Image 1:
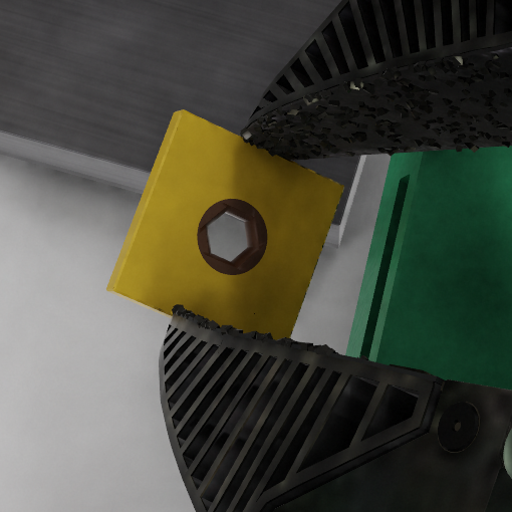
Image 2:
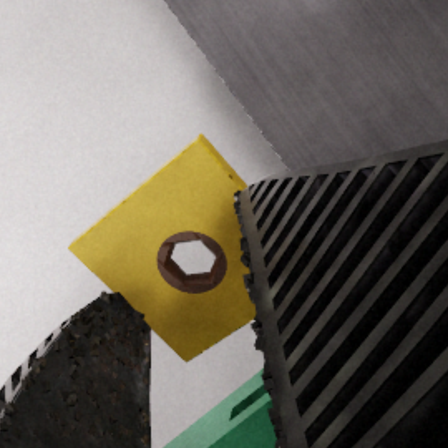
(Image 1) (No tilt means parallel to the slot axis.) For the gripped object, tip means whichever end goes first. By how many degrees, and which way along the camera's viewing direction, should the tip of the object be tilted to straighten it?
8° toward the camera
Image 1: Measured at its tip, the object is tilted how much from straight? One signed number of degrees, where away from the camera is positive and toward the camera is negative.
+8°
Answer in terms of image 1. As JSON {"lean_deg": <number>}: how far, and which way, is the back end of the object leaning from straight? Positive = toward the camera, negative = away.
{"lean_deg": 8}
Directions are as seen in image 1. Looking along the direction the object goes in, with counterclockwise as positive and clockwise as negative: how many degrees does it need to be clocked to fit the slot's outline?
6°
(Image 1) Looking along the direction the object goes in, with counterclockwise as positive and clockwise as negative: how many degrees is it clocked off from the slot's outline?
-6°
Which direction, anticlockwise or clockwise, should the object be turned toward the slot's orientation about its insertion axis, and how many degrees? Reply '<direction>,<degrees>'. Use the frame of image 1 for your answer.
anticlockwise,6
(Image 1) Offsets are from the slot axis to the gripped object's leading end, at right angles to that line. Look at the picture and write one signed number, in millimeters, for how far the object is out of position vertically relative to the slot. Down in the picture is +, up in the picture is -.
+4.0 mm
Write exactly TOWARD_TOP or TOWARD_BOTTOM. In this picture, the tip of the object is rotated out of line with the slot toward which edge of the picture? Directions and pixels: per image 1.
TOWARD_BOTTOM
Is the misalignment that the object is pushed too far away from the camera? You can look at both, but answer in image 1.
Yes
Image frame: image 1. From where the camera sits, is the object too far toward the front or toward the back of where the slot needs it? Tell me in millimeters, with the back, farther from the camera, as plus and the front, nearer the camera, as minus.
+5.5 mm
